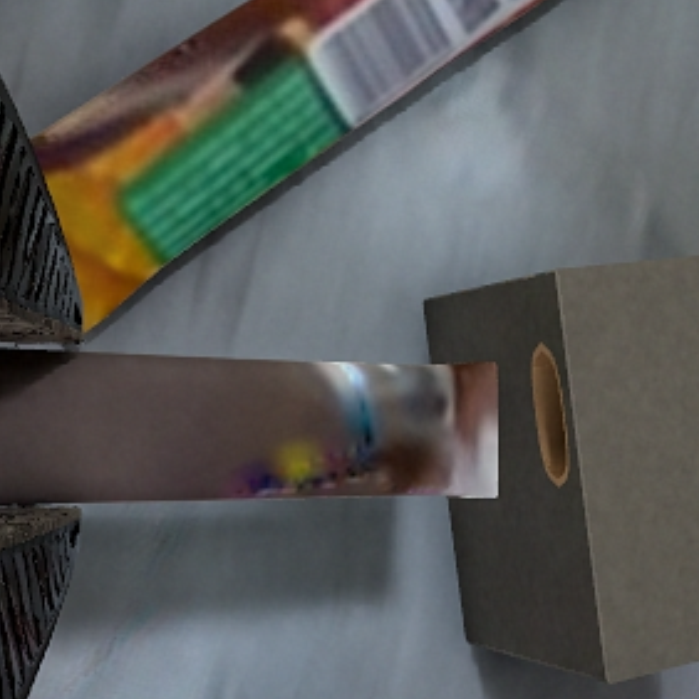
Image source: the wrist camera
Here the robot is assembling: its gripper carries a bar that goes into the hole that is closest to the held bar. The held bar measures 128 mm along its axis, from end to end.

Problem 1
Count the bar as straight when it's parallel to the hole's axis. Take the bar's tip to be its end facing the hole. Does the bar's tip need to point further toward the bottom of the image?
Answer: No
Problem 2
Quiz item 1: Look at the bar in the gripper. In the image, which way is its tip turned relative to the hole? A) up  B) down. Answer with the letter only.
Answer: B
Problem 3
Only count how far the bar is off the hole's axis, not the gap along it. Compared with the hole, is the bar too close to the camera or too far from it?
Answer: Too close
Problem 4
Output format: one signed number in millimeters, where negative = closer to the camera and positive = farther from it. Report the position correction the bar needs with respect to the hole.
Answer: 14.6
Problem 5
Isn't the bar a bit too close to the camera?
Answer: Yes
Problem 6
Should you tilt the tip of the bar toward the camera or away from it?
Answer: toward
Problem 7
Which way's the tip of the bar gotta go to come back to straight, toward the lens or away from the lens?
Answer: Toward
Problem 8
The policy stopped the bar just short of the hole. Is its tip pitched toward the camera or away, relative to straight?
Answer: Its tip is pitched away from the camera.
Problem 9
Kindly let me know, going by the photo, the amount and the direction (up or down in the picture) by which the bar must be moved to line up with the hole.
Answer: Up, 1.2 mm
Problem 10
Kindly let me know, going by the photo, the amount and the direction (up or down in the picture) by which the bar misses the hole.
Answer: Down, 1.2 mm
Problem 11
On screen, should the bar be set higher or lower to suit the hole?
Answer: higher
